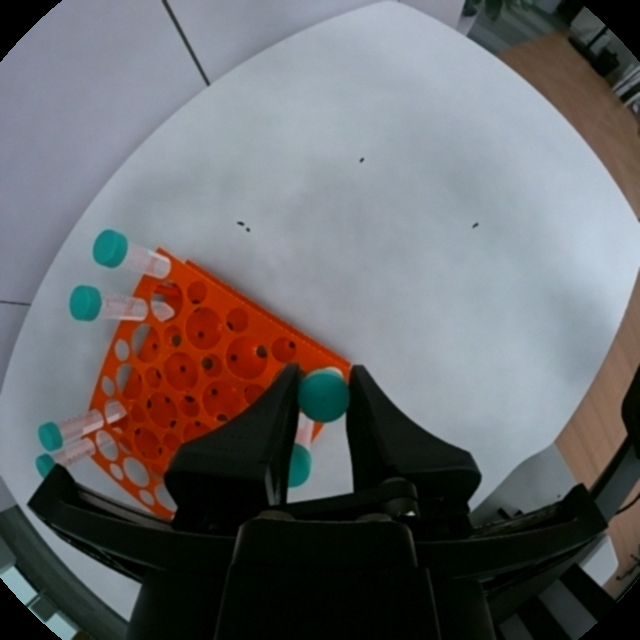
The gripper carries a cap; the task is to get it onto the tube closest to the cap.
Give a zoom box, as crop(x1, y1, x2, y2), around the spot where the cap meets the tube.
crop(270, 320, 390, 440)
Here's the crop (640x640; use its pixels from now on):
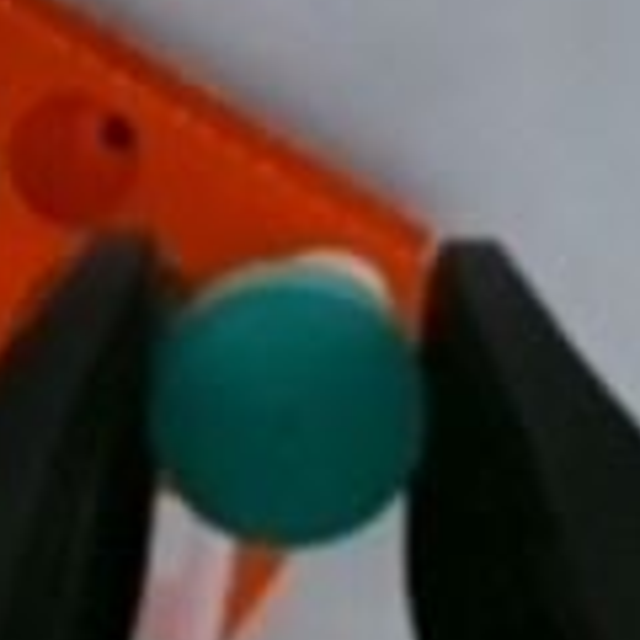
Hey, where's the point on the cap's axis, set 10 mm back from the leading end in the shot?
[287, 420]
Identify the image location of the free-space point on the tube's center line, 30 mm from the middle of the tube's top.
[342, 603]
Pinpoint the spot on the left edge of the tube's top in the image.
[226, 468]
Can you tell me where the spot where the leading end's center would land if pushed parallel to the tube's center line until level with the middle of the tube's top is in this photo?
[287, 390]
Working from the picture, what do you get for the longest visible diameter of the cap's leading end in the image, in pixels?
268
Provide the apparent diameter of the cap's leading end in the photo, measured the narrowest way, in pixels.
256
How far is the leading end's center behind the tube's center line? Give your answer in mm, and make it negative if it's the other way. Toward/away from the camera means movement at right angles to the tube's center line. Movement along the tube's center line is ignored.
-6
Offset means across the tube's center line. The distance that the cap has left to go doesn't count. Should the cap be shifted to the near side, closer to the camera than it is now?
No
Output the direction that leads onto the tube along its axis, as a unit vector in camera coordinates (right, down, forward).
[0.02, 0.02, 1.00]
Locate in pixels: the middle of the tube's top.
[332, 466]
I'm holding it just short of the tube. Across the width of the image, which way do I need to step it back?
To the right.
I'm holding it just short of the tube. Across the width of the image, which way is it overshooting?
To the left.
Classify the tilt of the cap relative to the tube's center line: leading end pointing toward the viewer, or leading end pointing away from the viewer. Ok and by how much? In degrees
1° away
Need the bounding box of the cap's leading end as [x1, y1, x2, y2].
[154, 260, 420, 517]
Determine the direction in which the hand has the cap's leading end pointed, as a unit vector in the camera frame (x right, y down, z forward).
[0.01, 0.04, 1.00]
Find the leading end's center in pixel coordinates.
[287, 391]
